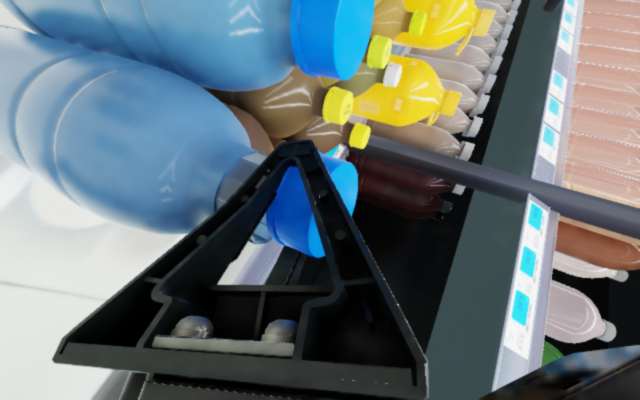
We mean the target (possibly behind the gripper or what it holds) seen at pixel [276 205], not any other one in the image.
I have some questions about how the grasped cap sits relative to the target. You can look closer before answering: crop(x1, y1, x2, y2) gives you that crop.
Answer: crop(170, 90, 370, 290)
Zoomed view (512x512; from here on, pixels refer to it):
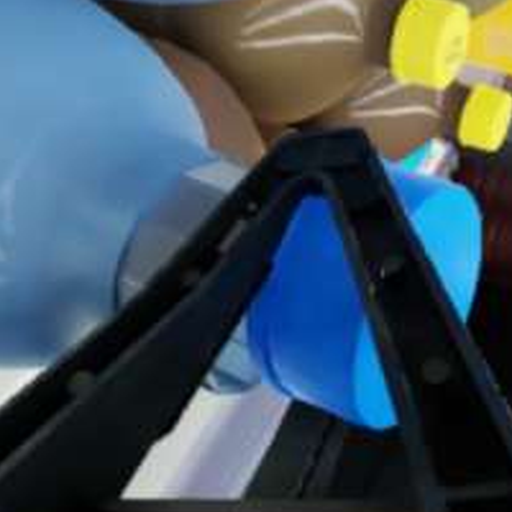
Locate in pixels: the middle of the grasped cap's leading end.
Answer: (332, 275)
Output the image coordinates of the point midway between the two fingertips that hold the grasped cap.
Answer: (364, 235)
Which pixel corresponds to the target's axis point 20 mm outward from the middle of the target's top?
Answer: (377, 341)
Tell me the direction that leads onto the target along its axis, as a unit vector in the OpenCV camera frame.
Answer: [-0.87, -0.36, 0.33]
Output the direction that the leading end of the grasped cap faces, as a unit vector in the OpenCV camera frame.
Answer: [-0.84, -0.30, 0.44]
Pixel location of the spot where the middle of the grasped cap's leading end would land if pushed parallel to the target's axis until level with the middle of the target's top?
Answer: (305, 264)
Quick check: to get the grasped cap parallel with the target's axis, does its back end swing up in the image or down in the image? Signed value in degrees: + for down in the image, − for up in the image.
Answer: 1.8
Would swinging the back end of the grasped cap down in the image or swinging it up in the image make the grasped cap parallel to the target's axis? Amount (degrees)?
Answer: 1.8° down
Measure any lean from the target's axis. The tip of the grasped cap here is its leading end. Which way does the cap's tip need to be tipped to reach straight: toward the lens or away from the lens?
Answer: Toward the lens, by 7.2°.
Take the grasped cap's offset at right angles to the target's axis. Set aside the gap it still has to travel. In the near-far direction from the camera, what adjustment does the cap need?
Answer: Move it nearer the camera.
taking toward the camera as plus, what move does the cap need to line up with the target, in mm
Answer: +6.9 mm
